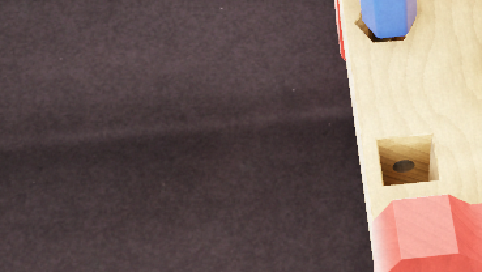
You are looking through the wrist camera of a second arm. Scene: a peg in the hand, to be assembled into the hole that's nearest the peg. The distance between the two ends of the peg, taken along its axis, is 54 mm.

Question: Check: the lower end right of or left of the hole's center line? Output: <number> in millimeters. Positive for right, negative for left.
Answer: 1.5
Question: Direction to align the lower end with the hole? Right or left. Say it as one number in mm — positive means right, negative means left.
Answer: -1.5
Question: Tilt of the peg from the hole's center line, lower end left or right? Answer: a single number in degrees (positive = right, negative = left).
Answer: 2
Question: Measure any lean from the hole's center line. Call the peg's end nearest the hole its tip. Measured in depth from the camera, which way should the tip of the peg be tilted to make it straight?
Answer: Toward the camera
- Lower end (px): (389,16)
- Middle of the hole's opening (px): (384,21)
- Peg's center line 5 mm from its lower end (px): (388,6)
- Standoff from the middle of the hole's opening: 2.2 mm
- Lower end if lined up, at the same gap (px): (384,15)
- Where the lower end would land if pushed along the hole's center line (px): (389,21)
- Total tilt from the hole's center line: 11°
